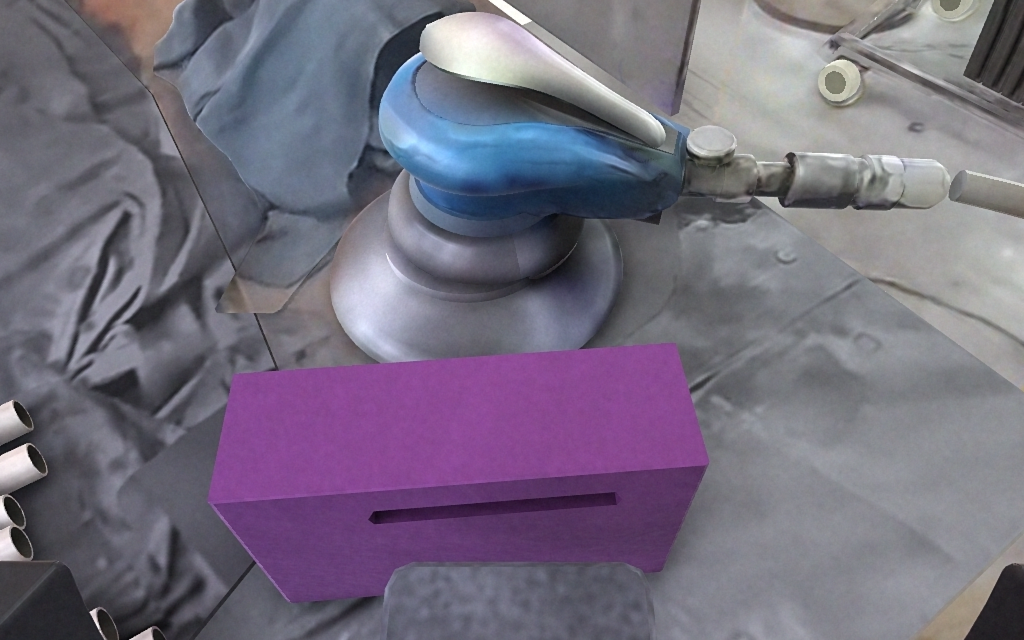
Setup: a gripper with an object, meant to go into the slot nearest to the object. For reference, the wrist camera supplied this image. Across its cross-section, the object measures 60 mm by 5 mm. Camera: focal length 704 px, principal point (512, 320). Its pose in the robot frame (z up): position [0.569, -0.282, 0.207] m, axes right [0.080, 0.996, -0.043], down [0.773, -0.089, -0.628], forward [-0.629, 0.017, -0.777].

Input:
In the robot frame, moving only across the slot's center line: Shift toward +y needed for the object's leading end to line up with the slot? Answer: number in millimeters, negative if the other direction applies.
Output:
-4.2

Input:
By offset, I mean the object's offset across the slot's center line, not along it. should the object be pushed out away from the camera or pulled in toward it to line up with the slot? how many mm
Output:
pushed out away from the camera, 1.9 mm

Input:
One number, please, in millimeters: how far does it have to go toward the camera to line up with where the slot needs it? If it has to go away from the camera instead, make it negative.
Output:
-1.9 mm

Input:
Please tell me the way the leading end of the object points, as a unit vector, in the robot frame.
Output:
[-0.99, 0.09, 0.06]

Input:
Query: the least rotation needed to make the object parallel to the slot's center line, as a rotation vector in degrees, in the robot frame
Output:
[0, -3, 5]

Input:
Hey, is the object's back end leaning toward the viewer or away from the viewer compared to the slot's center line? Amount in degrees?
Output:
3 degrees away

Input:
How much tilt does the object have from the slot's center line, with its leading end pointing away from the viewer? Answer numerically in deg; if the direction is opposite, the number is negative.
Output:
-3

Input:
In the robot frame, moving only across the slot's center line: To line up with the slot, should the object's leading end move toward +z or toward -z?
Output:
-z

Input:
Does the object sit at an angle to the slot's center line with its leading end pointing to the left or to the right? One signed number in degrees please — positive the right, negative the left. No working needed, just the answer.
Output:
5

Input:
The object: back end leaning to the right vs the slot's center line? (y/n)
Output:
no

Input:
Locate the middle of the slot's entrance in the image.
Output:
(496, 508)

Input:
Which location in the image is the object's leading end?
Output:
(518, 561)

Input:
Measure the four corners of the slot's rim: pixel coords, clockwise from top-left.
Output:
(364, 512), (623, 491), (619, 504), (370, 524)

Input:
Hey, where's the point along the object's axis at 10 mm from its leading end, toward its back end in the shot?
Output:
(518, 607)

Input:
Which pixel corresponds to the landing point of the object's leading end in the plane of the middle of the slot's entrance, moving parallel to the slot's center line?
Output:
(513, 503)

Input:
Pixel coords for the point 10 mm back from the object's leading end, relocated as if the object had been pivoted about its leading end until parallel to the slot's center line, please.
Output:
(521, 606)

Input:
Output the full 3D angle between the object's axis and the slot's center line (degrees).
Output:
6
